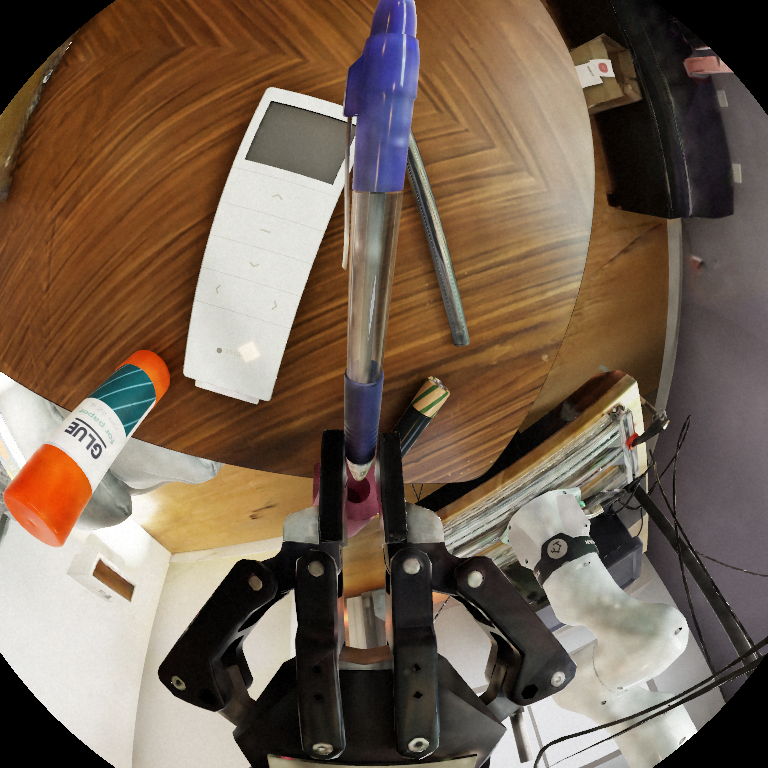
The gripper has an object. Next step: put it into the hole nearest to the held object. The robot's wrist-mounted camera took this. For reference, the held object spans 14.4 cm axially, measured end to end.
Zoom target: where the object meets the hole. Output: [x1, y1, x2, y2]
[300, 400, 430, 530]
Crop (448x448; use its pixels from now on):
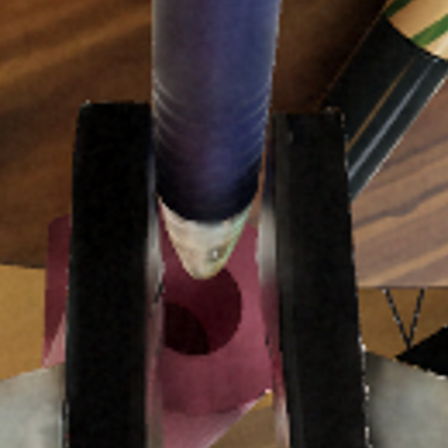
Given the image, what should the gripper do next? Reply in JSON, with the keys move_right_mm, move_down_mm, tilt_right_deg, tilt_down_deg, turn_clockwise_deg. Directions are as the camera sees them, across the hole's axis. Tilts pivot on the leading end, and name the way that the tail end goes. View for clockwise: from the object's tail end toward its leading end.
{"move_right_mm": -0.2, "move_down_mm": 3.4, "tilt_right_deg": 13, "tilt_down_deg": 6, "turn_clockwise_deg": 0}
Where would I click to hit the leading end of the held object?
(203, 266)
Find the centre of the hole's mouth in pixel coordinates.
(192, 303)
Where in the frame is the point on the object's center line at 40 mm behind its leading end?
(213, 46)
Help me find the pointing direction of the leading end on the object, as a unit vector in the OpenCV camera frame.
[-0.08, 0.71, 0.70]
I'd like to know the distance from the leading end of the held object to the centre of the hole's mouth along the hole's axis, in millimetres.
4.0 mm
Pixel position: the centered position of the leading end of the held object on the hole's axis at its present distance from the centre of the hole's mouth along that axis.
(200, 292)
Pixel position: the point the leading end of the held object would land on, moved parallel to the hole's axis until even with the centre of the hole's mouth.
(195, 278)
